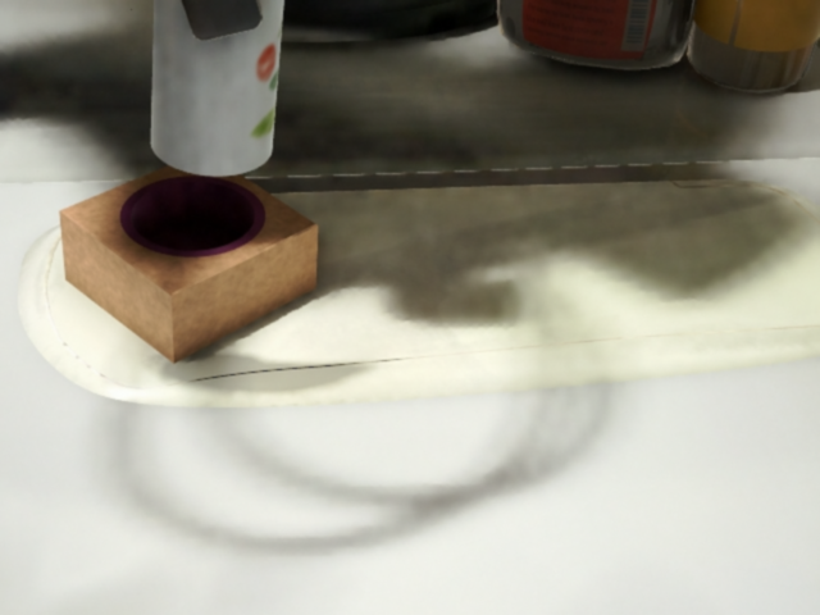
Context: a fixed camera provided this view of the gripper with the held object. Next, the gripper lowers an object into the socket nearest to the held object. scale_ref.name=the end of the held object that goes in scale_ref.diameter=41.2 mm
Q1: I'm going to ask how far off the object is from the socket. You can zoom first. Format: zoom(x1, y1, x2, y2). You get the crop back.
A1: zoom(30, 0, 390, 360)
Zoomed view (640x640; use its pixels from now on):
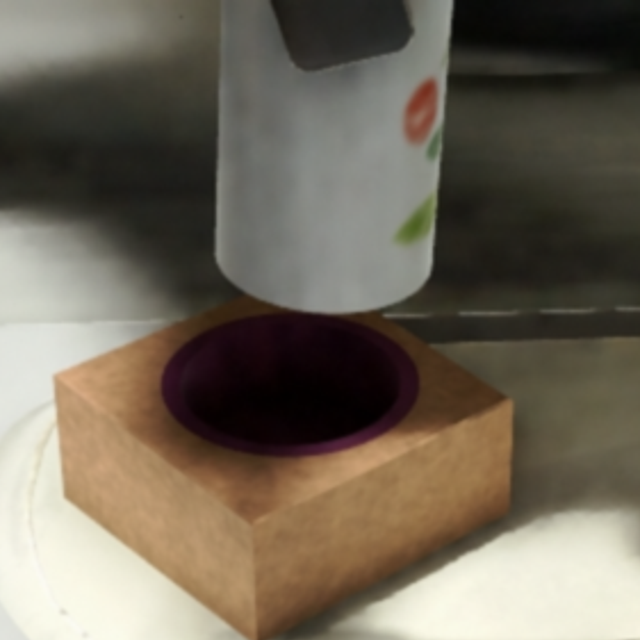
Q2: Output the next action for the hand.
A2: Tilt the object's upper end 3° left, pivoting on its leading end. Shift the object 6.9 mm left and 2.4 mm away from the camera. Then guide it straight in.
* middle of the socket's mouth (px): (291, 382)
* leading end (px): (324, 257)
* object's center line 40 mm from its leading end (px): (334, 69)
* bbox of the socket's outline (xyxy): [181, 323, 400, 445]
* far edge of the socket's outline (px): (290, 322)
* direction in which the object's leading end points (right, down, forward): [-0.12, 0.80, 0.59]
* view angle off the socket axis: 56°
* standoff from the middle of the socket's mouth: 30.4 mm
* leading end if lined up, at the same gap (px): (287, 251)
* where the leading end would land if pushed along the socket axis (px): (326, 388)
